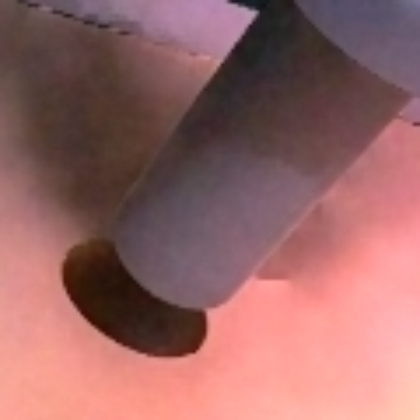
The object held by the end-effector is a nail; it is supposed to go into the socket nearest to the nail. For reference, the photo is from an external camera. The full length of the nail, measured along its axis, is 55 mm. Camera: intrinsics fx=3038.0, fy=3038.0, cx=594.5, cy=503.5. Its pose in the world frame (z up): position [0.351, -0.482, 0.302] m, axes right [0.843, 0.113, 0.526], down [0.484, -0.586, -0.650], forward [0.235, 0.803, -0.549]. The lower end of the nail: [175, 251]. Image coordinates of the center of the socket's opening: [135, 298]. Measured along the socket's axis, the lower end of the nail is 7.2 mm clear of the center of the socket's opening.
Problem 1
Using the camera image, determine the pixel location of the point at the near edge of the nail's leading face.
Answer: [147, 293]
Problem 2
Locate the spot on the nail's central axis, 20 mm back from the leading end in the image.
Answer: [274, 129]
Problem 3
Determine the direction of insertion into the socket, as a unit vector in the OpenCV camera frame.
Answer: [-0.53, 0.65, 0.55]
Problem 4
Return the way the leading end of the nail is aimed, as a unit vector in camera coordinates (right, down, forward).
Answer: [-0.55, 0.51, 0.66]
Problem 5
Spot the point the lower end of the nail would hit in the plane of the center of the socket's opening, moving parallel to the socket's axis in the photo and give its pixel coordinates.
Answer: [142, 302]
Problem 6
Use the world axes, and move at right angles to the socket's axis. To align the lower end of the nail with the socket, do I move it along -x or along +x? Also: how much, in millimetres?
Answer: 0.8 mm -x
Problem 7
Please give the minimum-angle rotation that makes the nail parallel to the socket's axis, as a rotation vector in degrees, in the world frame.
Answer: [-10, -4, 0]
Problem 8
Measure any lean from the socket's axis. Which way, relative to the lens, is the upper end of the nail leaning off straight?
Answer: Toward the lens
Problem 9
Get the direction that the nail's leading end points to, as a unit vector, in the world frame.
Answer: [-0.06, 0.17, -0.98]
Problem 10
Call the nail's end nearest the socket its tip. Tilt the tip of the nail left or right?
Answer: Right
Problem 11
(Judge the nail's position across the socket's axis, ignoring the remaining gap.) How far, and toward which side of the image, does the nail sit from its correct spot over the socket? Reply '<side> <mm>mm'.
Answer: right 0.8mm
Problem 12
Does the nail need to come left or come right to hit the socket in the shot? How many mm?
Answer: Left, 0.8 mm
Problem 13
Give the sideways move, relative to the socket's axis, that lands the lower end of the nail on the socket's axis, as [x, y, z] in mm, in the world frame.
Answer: [-0.8, -0.1, 0.0]
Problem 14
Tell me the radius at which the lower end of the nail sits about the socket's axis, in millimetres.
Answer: 0.8
